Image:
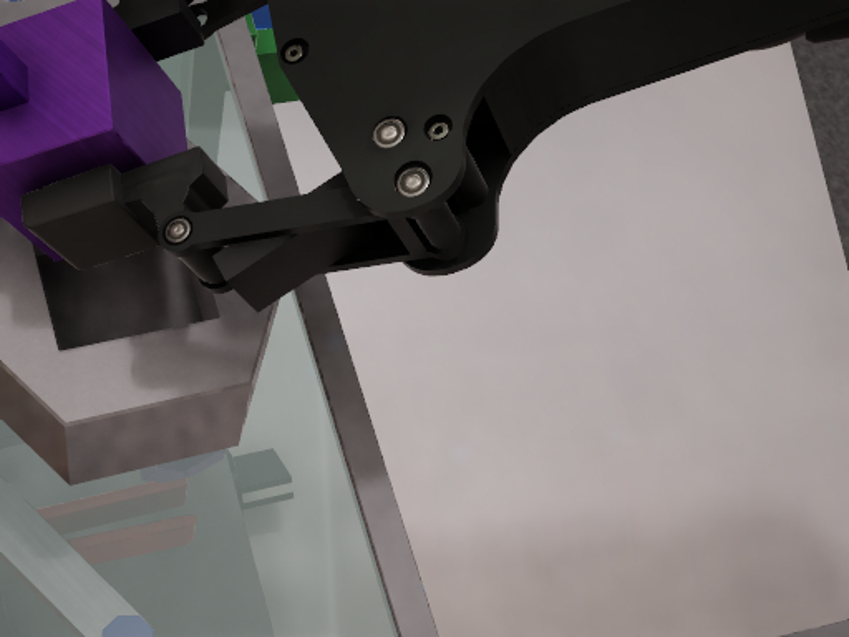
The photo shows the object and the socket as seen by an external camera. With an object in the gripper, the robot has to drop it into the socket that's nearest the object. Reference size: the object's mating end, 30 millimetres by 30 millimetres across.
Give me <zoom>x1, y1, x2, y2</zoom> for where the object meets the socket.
<zoom>0, 0, 480, 480</zoom>
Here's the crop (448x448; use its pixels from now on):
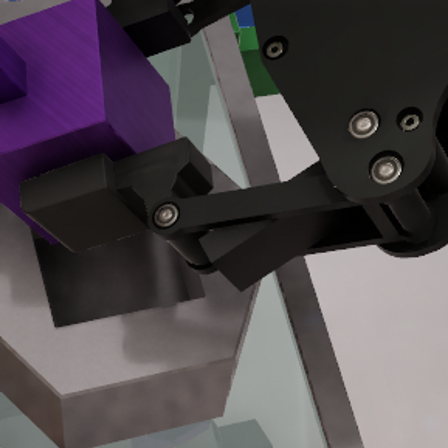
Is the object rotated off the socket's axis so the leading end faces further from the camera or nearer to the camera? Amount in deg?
1 degree further
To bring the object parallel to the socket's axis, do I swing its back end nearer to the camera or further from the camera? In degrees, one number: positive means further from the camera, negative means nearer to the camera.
1
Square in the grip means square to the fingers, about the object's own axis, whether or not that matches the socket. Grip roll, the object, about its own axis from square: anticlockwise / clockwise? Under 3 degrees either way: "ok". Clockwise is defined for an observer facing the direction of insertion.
ok
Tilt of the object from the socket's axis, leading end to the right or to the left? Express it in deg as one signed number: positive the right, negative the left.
27
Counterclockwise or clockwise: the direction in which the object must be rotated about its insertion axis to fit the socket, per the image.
counterclockwise
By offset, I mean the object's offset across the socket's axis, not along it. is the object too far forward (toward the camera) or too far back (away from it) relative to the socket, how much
too far back, 13.6 mm
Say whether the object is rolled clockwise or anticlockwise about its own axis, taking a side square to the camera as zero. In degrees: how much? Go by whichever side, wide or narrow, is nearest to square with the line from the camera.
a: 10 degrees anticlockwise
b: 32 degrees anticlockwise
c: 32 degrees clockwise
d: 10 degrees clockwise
c
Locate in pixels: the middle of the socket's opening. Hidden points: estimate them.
(114, 247)
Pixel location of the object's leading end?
(111, 164)
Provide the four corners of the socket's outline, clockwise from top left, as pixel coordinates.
(22, 198), (168, 172), (206, 297), (54, 328)
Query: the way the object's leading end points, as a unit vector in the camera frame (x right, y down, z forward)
[0.27, 0.39, 0.88]
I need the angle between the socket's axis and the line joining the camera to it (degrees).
29
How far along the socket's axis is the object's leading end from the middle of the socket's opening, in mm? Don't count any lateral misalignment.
11.4 mm
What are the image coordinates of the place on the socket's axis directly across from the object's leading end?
(114, 220)
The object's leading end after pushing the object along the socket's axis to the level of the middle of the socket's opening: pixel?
(111, 193)
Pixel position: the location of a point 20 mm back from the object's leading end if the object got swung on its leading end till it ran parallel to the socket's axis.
(111, 109)
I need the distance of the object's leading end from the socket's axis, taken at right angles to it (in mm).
13.6
